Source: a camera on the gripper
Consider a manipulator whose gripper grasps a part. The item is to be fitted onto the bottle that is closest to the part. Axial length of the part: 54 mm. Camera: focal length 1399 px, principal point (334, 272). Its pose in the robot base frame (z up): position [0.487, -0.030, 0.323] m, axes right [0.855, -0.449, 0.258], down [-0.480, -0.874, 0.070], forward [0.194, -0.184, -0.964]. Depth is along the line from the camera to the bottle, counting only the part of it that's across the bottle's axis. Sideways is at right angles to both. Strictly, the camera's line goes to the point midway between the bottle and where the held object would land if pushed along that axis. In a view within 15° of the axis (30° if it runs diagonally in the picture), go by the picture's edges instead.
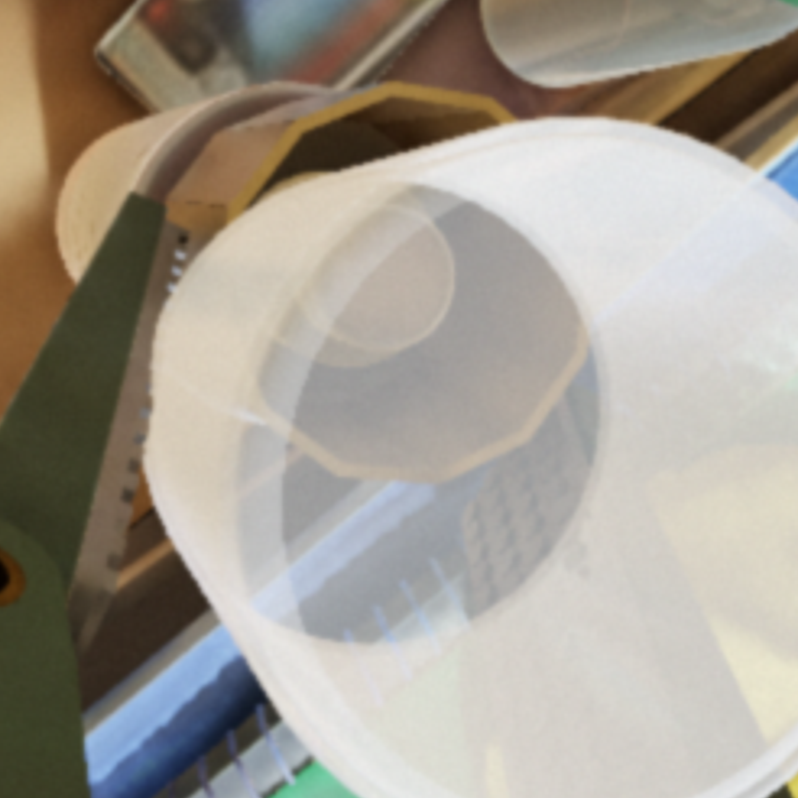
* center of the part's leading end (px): (382, 411)
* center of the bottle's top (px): (414, 286)
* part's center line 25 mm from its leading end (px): (459, 440)
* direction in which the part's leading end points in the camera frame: [-0.21, 0.00, 0.98]
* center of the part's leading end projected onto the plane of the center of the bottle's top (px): (369, 404)
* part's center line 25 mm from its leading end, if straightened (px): (473, 463)
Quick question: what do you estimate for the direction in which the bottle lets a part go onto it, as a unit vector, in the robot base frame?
[0.00, 0.00, -1.00]
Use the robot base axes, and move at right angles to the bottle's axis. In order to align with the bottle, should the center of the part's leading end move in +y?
yes
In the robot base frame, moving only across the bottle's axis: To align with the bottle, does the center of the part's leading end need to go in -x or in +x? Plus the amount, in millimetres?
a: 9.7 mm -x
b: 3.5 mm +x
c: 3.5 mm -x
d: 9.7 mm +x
d
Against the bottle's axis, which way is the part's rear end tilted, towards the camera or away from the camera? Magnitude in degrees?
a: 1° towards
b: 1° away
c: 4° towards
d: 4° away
c
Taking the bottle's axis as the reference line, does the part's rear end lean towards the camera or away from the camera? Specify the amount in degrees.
4° towards
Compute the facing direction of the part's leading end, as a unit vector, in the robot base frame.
[0.01, -0.09, -1.00]
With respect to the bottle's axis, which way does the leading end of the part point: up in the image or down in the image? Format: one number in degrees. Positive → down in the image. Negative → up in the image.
3
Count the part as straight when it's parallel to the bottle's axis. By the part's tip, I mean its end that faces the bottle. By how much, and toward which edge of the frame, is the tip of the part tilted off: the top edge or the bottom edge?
3° toward the bottom edge
